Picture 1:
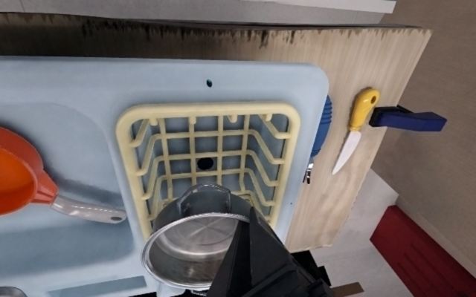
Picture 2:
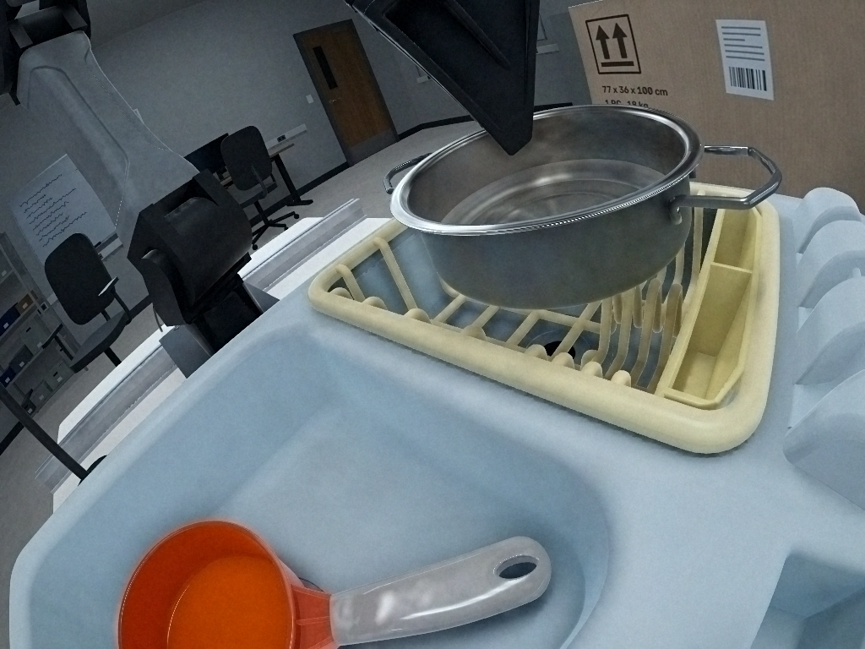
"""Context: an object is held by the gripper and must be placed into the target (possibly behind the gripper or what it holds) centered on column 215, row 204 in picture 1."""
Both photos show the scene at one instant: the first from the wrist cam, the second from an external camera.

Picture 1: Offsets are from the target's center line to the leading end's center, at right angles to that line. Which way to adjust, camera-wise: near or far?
Near.
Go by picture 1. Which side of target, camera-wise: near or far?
Far.
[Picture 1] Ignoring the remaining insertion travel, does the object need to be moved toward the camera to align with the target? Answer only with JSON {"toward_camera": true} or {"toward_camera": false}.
{"toward_camera": true}
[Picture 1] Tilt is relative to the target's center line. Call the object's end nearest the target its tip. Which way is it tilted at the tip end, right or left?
right
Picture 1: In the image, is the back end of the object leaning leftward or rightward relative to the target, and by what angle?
Leftward, 4°
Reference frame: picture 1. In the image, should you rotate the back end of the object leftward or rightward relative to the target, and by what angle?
Rightward, 4°
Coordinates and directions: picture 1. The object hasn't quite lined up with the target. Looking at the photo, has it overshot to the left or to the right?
It has overshot to the left.
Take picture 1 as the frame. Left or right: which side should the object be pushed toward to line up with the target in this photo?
right
